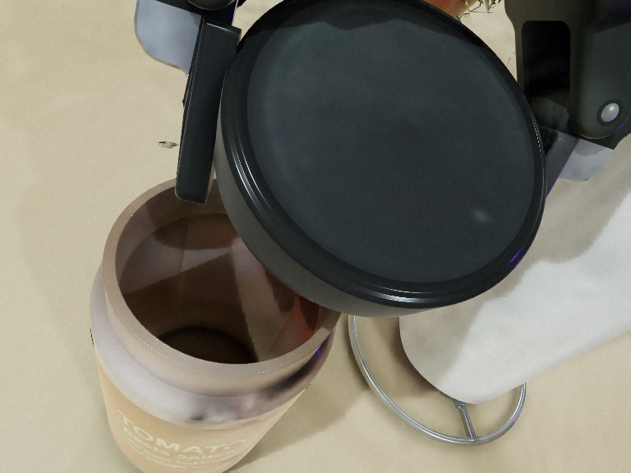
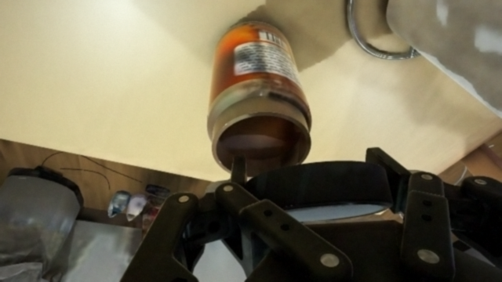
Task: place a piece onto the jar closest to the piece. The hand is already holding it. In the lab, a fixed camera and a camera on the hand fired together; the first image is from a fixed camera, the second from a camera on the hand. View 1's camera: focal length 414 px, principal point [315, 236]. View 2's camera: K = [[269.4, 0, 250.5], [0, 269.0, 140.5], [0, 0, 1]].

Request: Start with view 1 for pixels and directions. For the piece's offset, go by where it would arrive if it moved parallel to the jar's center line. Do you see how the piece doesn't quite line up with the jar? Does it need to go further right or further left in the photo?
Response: It needs to go further left.

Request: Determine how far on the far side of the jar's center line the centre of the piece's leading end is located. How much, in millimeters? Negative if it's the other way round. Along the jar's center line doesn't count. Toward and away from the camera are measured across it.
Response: +16.3

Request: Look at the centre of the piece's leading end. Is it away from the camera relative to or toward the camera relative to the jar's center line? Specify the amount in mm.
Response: 16.3 mm away

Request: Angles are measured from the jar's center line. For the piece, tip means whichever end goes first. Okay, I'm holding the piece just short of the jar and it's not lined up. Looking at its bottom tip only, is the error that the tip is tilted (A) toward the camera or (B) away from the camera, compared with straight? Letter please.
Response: B

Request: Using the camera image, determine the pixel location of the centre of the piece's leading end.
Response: [369, 164]

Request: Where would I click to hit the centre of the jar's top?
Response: [236, 257]

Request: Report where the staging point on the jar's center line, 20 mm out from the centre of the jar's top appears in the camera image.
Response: [250, 210]

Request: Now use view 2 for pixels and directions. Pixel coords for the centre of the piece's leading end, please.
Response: [311, 182]

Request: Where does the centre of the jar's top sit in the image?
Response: [261, 150]

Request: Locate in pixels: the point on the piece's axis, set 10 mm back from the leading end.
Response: [314, 200]

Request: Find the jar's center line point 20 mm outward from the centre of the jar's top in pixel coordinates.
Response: [264, 174]

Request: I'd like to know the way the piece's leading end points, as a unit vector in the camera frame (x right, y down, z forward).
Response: [-0.06, -0.92, 0.38]

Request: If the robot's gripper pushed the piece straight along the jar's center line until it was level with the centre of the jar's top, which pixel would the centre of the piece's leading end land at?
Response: [300, 137]

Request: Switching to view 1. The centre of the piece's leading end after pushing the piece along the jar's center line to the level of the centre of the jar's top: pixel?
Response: [322, 247]
